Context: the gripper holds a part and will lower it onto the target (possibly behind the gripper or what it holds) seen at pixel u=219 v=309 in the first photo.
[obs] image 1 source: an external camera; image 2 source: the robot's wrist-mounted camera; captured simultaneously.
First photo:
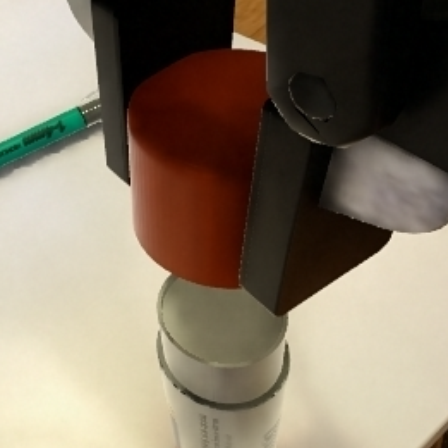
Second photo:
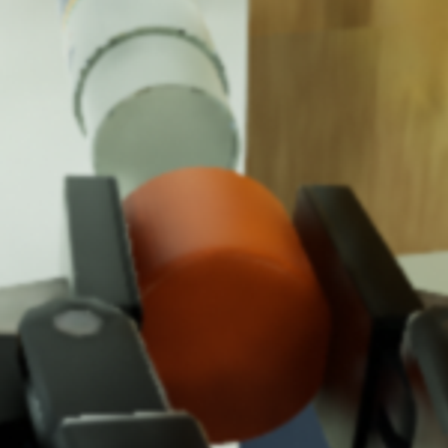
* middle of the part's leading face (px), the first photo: [219, 219]
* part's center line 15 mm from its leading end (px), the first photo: [224, 155]
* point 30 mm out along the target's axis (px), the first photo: [217, 227]
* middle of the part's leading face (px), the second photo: [196, 258]
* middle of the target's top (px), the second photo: [166, 152]
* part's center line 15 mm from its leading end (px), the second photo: [212, 311]
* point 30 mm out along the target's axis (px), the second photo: [195, 254]
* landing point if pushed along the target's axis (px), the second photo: [165, 149]
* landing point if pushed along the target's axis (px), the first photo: [221, 307]
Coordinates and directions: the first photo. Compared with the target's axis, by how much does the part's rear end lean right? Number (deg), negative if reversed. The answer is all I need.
3
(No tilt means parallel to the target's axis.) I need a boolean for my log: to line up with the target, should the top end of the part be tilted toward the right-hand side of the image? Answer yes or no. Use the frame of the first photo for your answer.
no
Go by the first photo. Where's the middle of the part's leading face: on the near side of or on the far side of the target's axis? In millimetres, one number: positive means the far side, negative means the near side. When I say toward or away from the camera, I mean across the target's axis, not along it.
0.4
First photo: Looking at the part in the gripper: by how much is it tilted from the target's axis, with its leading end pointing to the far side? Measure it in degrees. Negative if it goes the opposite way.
-6
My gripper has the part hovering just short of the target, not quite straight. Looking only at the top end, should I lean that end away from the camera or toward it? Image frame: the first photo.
Toward the camera.
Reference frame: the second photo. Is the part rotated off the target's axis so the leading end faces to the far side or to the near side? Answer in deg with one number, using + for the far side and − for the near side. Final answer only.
7
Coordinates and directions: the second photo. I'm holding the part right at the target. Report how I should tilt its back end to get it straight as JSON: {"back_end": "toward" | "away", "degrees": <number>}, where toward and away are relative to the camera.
{"back_end": "away", "degrees": 7}
